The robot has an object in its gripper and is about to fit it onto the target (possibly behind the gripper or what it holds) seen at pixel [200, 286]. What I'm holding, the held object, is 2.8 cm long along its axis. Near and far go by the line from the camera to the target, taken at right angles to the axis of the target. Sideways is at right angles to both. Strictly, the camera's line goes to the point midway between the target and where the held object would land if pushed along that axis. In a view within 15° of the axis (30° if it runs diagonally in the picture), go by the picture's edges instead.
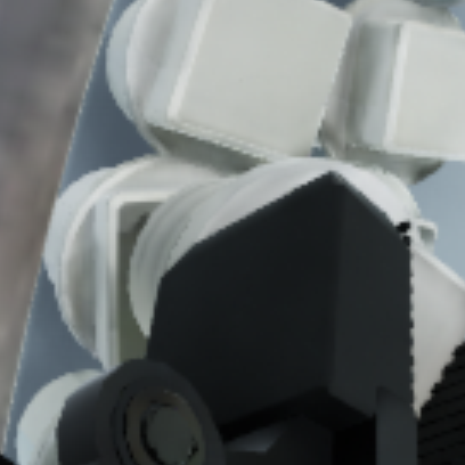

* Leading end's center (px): (212, 270)
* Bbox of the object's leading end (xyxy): [124, 175, 293, 362]
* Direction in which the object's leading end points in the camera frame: [-0.66, -0.24, 0.71]
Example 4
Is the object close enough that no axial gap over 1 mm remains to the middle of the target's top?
No
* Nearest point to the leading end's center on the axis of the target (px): (222, 297)
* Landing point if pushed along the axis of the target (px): (191, 261)
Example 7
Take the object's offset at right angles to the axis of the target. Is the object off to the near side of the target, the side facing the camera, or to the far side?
near
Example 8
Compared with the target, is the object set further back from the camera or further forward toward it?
Further forward
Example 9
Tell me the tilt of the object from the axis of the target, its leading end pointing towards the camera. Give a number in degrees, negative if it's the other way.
0
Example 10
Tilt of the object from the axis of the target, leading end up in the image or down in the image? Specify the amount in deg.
0°
